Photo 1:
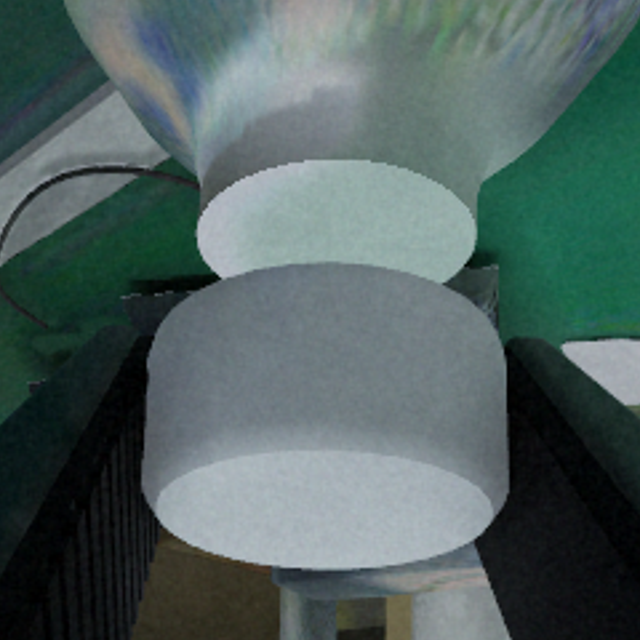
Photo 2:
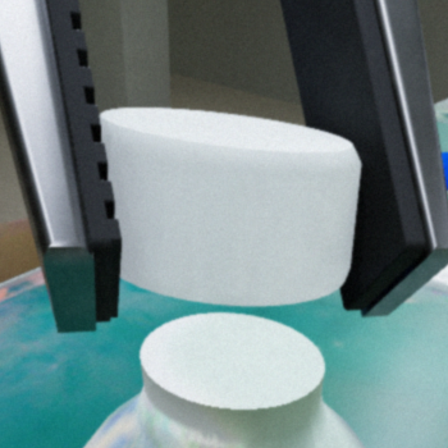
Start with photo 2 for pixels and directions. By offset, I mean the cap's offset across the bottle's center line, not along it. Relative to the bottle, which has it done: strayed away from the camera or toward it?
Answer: away
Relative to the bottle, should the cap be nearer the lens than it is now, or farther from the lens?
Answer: Nearer
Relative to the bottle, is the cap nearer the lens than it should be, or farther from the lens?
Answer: Farther
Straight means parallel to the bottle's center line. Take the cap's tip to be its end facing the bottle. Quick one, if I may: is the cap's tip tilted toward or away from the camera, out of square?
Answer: Toward
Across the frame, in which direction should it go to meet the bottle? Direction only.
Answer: right
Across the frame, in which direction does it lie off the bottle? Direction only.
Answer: left
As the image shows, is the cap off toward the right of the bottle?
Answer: No
